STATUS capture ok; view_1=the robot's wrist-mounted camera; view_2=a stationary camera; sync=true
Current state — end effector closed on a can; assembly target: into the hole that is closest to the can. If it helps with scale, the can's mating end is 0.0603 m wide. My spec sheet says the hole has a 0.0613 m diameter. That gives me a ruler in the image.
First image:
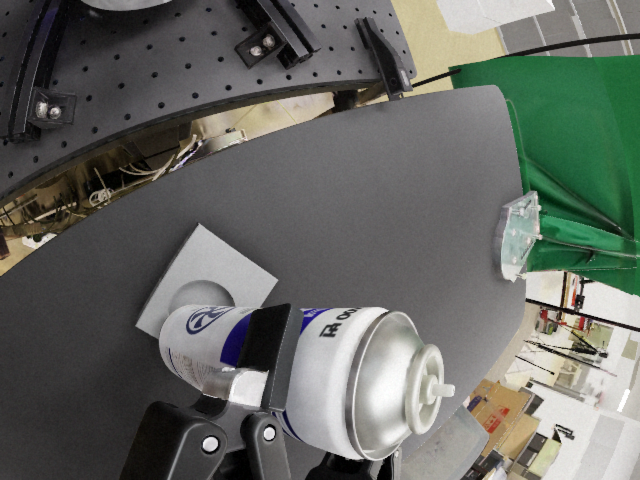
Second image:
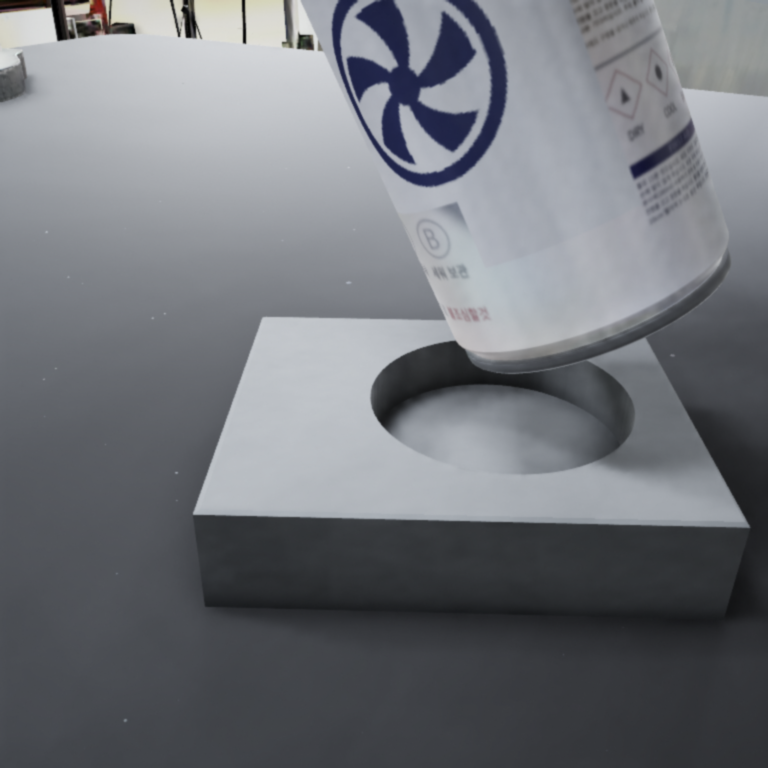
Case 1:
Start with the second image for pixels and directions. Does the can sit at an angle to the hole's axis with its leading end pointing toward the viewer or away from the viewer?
Toward
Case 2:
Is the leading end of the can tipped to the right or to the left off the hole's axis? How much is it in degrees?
Right, 27°
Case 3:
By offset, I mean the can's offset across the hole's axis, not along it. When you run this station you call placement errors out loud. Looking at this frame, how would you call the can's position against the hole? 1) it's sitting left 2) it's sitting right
2
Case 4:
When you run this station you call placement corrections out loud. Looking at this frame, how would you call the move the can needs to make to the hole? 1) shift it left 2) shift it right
1
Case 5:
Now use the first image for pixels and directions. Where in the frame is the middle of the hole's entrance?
[202, 314]
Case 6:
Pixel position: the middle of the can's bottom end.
[192, 341]
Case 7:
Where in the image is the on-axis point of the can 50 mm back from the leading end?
[223, 351]
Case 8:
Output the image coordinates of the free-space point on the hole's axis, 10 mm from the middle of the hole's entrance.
[203, 318]
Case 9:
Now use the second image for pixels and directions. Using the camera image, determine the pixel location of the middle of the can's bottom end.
[592, 305]
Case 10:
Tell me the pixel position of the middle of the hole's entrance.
[500, 397]
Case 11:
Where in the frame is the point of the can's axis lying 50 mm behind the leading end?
[505, 84]
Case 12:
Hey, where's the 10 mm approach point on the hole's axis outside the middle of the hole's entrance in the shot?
[504, 359]
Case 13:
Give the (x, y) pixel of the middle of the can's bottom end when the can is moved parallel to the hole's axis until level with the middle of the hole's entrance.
[578, 403]
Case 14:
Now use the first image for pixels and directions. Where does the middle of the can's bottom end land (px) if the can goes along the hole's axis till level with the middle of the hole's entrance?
[190, 329]
